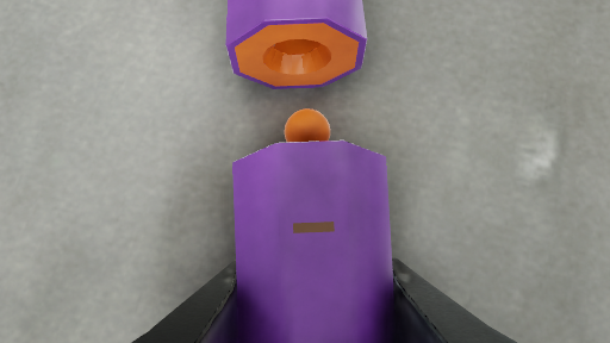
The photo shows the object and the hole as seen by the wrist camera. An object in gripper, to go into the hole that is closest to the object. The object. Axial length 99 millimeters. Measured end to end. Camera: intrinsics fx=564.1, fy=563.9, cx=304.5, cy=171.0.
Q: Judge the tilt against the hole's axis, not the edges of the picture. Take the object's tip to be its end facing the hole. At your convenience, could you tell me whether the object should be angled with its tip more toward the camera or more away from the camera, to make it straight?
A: Toward
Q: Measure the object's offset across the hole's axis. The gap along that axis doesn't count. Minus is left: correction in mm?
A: -1.6 mm
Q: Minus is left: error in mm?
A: 1.6 mm
